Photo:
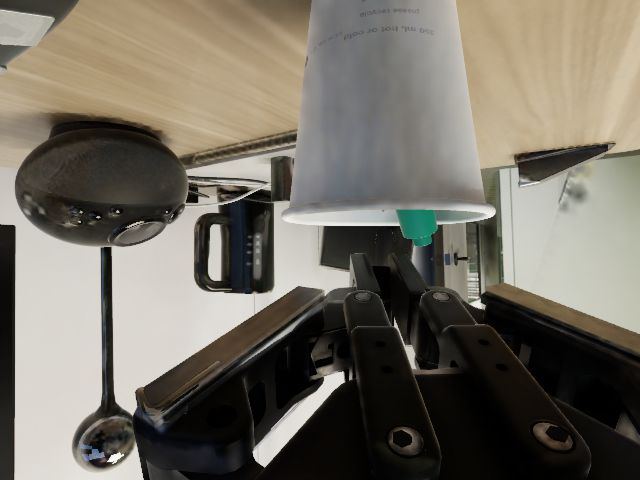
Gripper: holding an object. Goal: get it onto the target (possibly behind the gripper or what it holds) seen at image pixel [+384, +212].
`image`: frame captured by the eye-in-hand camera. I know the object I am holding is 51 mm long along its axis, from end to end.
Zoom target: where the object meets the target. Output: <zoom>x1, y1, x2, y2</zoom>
<zoom>340, 190, 440, 290</zoom>
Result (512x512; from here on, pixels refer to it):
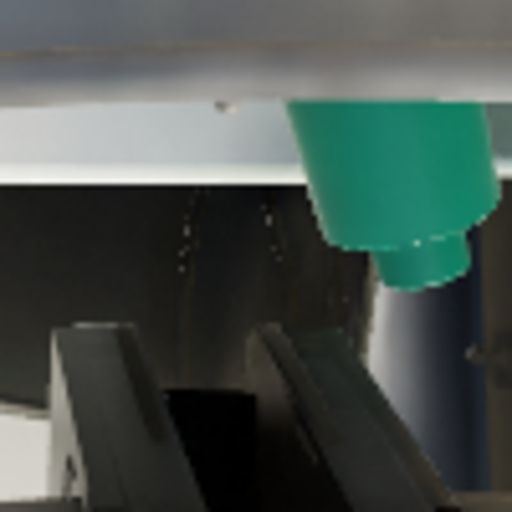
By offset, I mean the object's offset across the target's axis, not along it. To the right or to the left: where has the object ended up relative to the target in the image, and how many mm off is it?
To the left, 3.8 mm
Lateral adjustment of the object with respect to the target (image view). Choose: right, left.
Right
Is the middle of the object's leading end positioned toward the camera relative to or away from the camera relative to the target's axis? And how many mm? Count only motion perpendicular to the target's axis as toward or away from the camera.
Unclear from this view: somewhere between 26.0 mm toward and 5.0 mm toward. A closer look or another angle would help.
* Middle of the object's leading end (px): [189, 392]
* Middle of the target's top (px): [228, 113]
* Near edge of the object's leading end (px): [189, 395]
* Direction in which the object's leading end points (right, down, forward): [-0.01, -1.00, 0.03]
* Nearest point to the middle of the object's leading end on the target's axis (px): [235, 386]
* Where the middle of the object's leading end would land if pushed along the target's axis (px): [182, 104]
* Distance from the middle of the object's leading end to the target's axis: 9.9 mm
